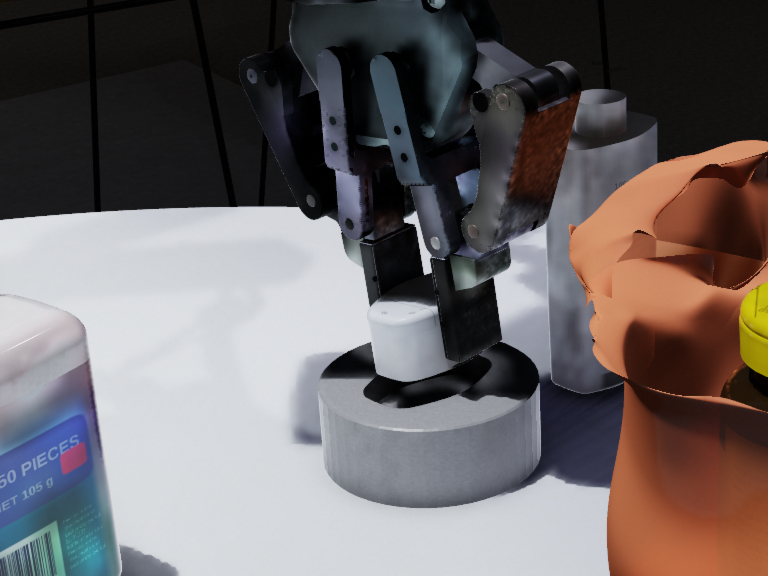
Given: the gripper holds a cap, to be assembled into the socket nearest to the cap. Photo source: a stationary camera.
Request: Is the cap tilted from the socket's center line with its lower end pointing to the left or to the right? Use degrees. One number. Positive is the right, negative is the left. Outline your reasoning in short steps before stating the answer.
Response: Lower end at (436, 352)
20 mm back along its center line: (428, 298)
If it were straight, that would be at (434, 299)
The difference has a component of 5.4 px to the left
At about 2.95 px/mm, that's 5.4 / 2.95 = 1.8 mm
Its back end leans asin(1.8 / 20) = 5° that way, so its lower end points to the right
So: 5
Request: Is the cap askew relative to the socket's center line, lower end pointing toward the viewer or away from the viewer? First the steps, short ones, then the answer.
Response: Lower end at (436, 352)
20 mm back along its center line: (428, 298)
If it were straight, that would be at (434, 299)
The difference has a component of 0.6 px away from the viewer
At about 1.19 px/mm, that's 0.6 / 1.19 = 0.5 mm
Its back end leans asin(0.5 / 20) = 1° that way, so its lower end points toward the viewer
So: toward
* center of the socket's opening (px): (428, 377)
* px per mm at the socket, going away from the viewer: 1.3
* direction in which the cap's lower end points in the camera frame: [0.15, 0.92, 0.37]
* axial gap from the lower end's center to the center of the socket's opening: 9.3 mm
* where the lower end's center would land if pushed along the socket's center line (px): (438, 376)
